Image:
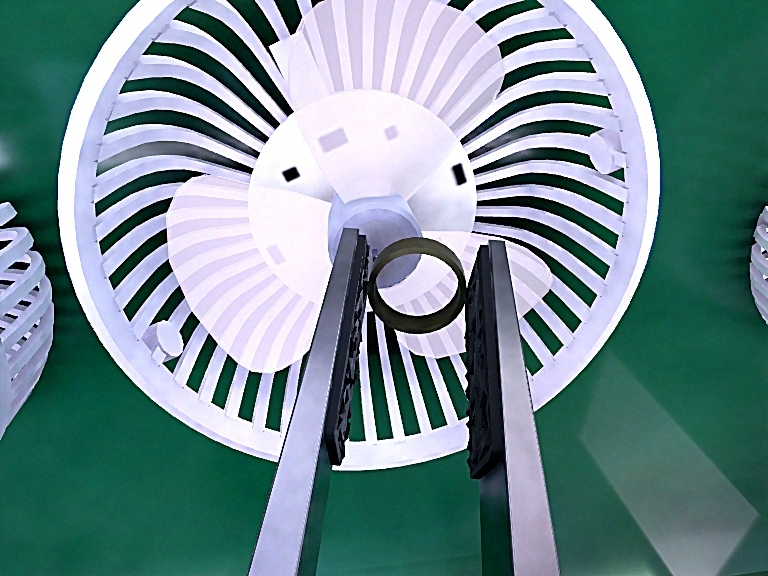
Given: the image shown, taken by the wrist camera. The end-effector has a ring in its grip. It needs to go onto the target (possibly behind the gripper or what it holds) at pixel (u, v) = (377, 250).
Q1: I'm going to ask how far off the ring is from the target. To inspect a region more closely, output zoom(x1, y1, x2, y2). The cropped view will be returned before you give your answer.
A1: zoom(290, 50, 580, 340)
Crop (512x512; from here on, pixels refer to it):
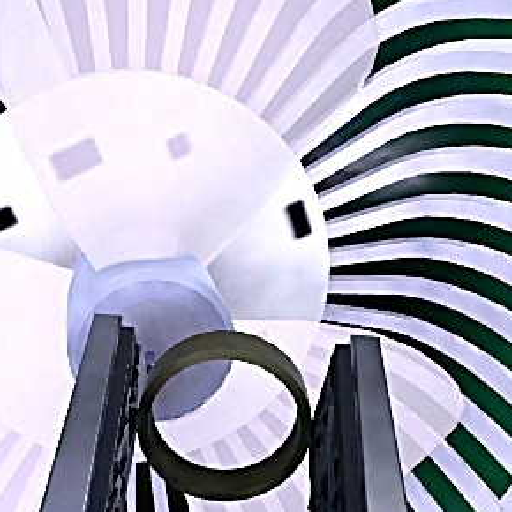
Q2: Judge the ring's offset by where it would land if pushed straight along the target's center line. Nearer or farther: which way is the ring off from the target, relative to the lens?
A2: Farther
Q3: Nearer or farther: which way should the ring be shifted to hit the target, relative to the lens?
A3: Nearer
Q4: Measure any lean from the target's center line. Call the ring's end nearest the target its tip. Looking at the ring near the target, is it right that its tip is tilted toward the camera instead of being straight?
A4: No
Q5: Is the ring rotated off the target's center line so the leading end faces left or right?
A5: Right
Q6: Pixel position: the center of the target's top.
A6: (153, 354)
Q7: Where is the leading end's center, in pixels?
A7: (224, 408)
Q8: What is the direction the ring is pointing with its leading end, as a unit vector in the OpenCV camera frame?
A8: [0.08, -0.48, 0.87]
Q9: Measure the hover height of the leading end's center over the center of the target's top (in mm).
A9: 10.2 mm
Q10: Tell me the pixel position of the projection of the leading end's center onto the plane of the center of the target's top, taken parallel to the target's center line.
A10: (213, 381)
